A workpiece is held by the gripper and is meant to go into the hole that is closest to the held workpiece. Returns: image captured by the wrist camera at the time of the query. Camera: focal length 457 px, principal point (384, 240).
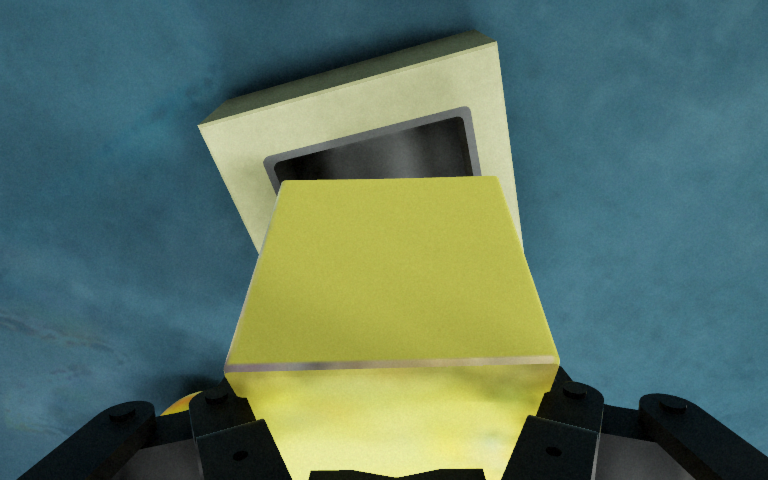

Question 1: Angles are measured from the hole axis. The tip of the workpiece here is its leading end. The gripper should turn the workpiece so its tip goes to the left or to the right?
So the tip goes to the left.
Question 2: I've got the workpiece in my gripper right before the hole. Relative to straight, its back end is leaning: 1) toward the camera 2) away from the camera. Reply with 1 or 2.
2
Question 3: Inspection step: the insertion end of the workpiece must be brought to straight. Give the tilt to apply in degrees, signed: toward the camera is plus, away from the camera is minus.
-11.9°
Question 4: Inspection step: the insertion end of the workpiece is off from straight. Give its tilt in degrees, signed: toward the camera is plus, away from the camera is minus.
11.9°
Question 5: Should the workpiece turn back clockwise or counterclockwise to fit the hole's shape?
counterclockwise
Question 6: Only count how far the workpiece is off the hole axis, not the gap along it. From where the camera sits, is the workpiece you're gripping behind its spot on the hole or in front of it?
Behind
